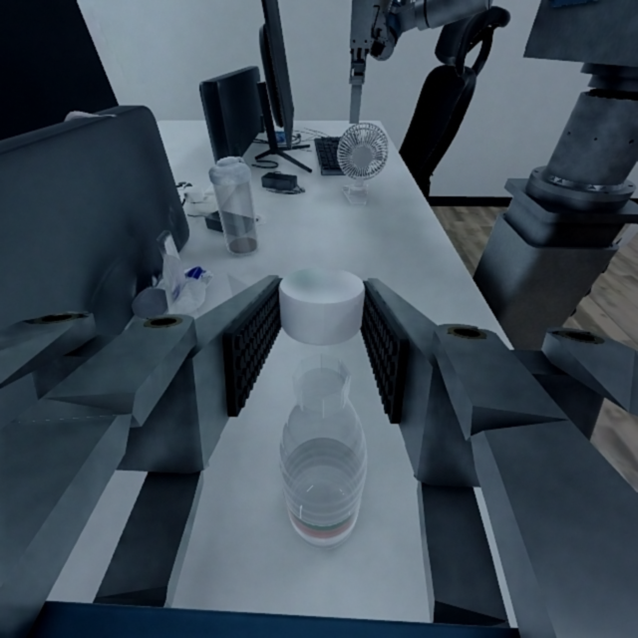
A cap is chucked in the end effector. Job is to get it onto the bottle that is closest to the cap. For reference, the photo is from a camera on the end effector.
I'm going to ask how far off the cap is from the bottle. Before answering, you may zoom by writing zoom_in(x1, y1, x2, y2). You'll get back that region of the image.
zoom_in(220, 270, 400, 450)
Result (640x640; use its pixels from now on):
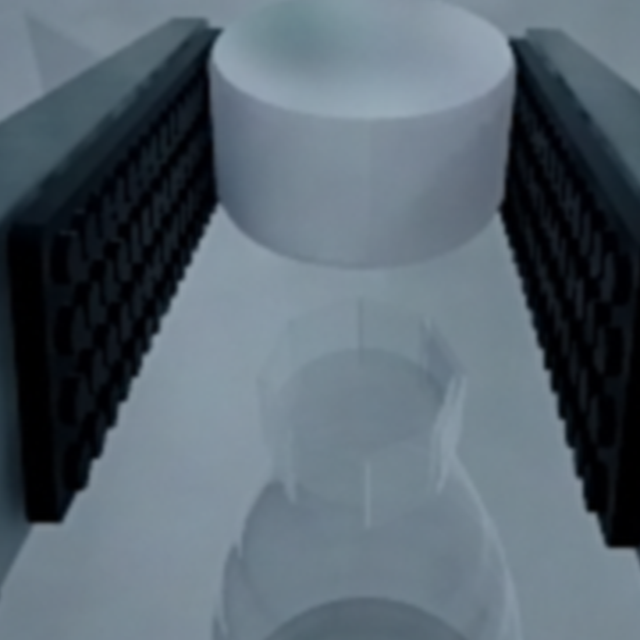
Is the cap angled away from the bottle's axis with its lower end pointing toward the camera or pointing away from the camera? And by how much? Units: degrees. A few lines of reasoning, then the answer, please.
If it were straight, the cap would be seen about 47° from end-on
It's seen about 58° from end-on
Its tail end leans 58 - 47 = 11° away from the camera, so its lower end points toward the camera
=> Toward, 11°
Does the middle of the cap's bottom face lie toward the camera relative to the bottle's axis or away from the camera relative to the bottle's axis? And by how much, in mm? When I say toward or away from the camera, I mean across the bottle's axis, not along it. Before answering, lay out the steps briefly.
Lower end at (359, 192), bottle at (360, 374)
Gap along the axis ≈ 30.5 mm
Pushed straight on, it lands at (359, 356)
Its miss has a component of 17.7 px away from the camera
Scale that way ≈ 5.96 px/mm
Offset = 17.7 / 5.96 = 3.0 mm
=> Away, 3.0 mm
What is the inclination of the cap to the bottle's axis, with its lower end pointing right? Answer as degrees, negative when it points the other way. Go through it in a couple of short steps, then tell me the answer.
Lower end at (359, 192)
10 mm back along its center line: (361, 116)
If it were straight, that would be at (359, 126)
The difference has a component of 1.6 px right
At about 8.99 px/mm, that's 1.6 / 8.99 = 0.2 mm
Its tail end leans asin(0.2 / 10) = 1° that way, so its lower end points left
=> -1
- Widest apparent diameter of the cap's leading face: 282 px
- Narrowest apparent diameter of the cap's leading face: 151 px
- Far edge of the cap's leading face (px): (359, 125)
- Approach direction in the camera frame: [0.00, 0.74, 0.67]
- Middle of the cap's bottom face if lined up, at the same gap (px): (360, 210)
